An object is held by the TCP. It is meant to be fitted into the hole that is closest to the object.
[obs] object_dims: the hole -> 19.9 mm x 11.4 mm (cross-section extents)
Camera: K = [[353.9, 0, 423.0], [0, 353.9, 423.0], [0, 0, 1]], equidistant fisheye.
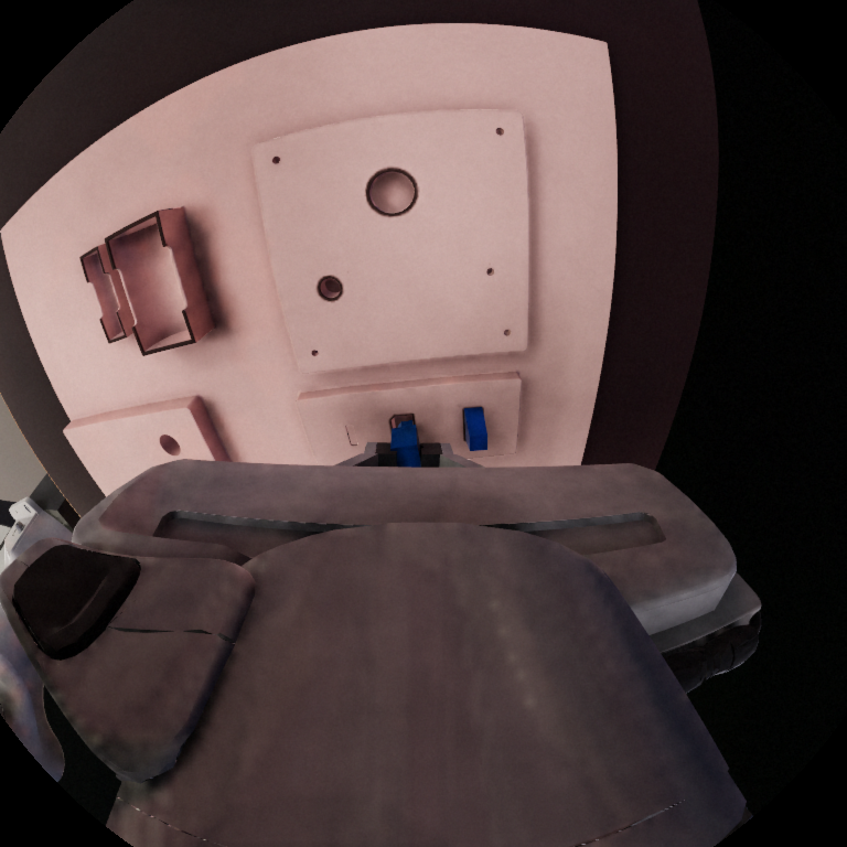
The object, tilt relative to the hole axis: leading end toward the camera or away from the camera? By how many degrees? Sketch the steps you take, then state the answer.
If it were straight, the object would be seen about 38° from end-on
It's seen about 32° from end-on
Its tail end leans 38 - 32 = 6° toward the camera, so its leading end points away from the camera
So: Away, 6°
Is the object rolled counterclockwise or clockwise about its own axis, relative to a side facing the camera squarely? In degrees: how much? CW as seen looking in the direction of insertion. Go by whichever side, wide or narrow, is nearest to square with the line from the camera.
Counterclockwise, 10°
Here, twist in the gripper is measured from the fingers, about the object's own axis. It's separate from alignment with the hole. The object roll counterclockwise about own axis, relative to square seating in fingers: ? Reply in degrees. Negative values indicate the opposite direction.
11
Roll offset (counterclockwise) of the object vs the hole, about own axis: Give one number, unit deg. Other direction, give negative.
3
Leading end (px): (407, 434)
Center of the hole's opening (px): (403, 431)
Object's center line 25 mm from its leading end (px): (408, 463)
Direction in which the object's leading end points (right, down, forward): [-0.05, -0.50, 0.86]
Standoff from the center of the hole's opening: 3.6 mm
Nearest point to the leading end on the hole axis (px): (403, 435)
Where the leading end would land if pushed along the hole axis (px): (407, 430)
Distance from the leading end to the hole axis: 2.2 mm
